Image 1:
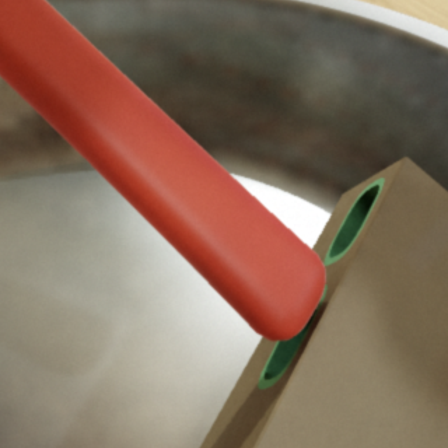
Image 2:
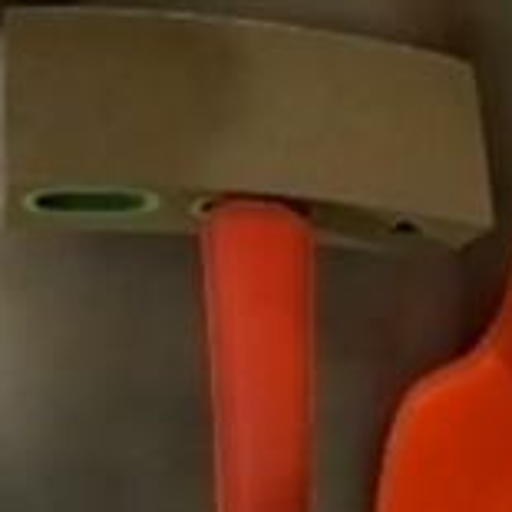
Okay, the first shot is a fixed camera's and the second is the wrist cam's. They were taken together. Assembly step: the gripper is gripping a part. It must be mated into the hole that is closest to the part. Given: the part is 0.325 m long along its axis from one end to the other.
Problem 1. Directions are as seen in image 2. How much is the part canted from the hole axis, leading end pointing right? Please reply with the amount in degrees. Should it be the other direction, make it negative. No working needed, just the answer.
+1
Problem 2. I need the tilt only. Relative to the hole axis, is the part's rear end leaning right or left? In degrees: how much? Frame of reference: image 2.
1° left
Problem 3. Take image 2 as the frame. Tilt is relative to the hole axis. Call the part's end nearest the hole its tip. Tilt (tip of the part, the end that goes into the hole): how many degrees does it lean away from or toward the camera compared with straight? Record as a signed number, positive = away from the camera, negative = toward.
6°
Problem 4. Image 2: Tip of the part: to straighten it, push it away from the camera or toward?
Toward
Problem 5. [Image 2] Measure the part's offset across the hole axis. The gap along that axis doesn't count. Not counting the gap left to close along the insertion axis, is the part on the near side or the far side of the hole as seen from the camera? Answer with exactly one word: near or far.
near
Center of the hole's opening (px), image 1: (293, 334)
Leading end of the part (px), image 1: (308, 312)
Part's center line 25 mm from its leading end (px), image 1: (215, 223)
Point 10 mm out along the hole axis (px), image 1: (254, 304)
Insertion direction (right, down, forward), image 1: [0.77, 0.62, 0.13]
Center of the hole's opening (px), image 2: (255, 210)
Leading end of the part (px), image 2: (256, 207)
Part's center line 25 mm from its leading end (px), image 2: (260, 327)
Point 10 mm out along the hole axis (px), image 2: (258, 257)
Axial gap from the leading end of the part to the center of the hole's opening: 2.3 mm
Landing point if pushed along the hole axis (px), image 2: (255, 196)
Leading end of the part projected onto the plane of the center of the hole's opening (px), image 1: (317, 319)
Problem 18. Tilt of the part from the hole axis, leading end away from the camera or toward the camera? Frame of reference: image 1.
Away
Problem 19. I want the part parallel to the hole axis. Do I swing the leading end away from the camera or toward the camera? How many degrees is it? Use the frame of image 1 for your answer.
4° toward
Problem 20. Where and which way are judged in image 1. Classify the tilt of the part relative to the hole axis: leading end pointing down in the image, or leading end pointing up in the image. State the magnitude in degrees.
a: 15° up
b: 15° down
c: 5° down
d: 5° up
c
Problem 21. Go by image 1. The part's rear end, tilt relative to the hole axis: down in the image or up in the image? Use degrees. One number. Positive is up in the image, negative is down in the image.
+5
